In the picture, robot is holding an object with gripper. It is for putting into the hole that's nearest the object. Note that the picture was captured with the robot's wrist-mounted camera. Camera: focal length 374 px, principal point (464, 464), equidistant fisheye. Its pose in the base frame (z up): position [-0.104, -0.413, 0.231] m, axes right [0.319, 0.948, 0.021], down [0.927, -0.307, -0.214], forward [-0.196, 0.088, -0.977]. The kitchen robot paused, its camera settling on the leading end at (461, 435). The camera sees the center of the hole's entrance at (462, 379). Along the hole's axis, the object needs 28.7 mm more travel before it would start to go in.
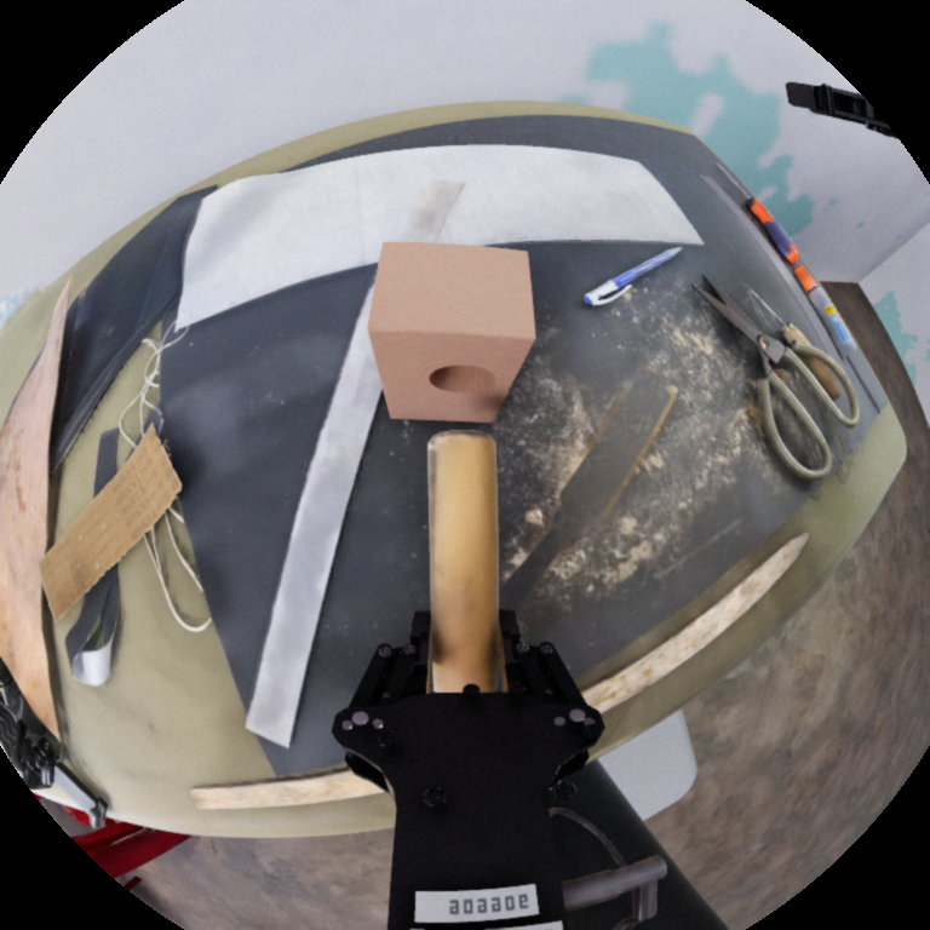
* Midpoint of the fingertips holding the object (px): (464, 621)
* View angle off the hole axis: 65°
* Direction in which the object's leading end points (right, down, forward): [-0.01, -0.99, 0.14]
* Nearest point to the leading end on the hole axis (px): (461, 435)
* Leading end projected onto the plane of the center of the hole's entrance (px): (462, 379)

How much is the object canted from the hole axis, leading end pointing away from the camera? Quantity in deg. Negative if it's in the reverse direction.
-4

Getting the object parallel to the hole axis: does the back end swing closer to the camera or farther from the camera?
Closer

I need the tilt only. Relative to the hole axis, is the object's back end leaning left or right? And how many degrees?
Right, 1°

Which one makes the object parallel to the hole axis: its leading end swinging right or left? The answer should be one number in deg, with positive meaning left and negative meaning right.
-1

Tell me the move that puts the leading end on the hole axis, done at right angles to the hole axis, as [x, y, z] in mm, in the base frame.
[0.0, -0.1, -0.1]

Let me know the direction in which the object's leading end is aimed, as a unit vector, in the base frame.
[-0.95, 0.31, 0.08]

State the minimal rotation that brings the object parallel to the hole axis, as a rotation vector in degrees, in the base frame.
[-1, -4, -1]
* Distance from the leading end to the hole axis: 0.2 mm
